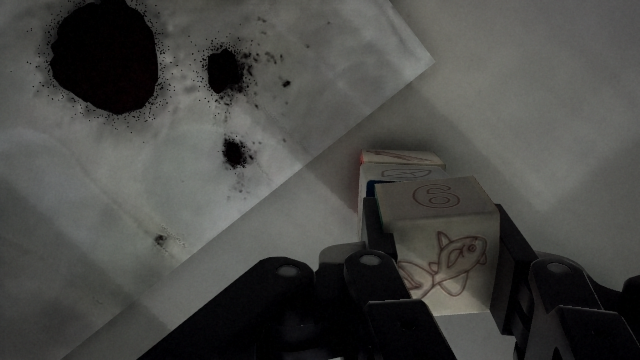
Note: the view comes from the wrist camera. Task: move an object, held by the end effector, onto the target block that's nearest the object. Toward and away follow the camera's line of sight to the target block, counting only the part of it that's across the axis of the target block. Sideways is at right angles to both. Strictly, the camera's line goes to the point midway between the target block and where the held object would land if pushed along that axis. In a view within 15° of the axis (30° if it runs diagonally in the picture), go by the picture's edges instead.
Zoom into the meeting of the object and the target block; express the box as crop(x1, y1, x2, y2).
crop(280, 130, 490, 340)
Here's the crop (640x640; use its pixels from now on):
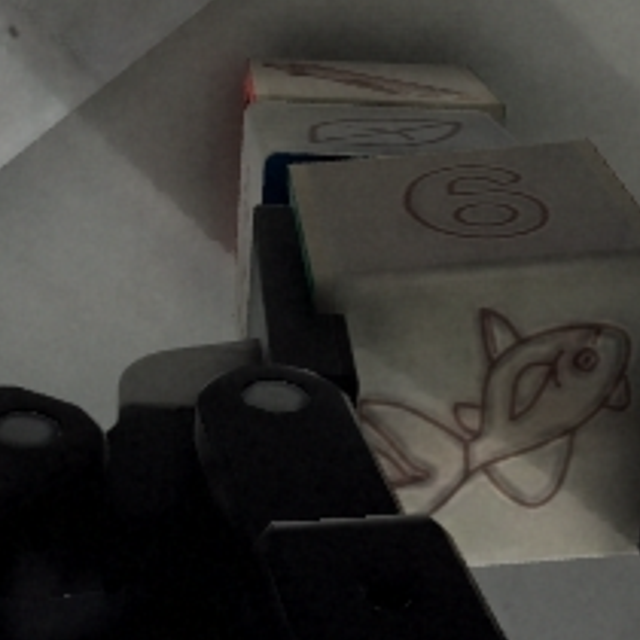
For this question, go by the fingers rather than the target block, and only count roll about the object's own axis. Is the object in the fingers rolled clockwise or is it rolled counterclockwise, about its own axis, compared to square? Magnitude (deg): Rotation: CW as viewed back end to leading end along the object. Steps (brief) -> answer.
Across its leading end, its midline runs from (295, 296) to (587, 272)
Square in the fingers, that would run from (295, 278) to (586, 290)
So it's rolled about 8° counterclockwise
So: Counterclockwise, 8°
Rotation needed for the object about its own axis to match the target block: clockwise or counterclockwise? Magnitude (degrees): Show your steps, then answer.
Across its leading end, its midline runs from (295, 296) to (587, 272)
Matched to the target block, that would run from (295, 277) to (585, 290)
So it's rolled about 8° counterclockwise
So: Clockwise, 8°
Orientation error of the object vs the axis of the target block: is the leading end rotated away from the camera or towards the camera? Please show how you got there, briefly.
Leading end at (440, 284)
20 mm back along its center line: (476, 371)
If it were straight, that would be at (476, 348)
The difference has a component of 21.0 px away from the camera
At about 10.29 px/mm, that's 21.0 / 10.29 = 2.0 mm
Its back end leans asin(2.0 / 20) = 6° that way, so its leading end points towards the camera
So: Towards
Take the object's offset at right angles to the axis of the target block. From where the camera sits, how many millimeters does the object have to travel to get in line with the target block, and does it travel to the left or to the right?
4.4 mm, to the left
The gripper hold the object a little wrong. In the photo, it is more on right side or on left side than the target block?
Right side
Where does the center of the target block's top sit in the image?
(398, 295)
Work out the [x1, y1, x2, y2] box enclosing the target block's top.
[246, 152, 556, 434]
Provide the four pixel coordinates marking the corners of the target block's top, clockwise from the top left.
(263, 152), (556, 165), (529, 434), (246, 421)
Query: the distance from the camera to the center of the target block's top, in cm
18.1 cm
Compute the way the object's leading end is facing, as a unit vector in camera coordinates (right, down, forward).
[0.01, -0.33, 0.94]
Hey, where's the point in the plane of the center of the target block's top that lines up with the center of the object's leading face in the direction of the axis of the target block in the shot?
(438, 279)
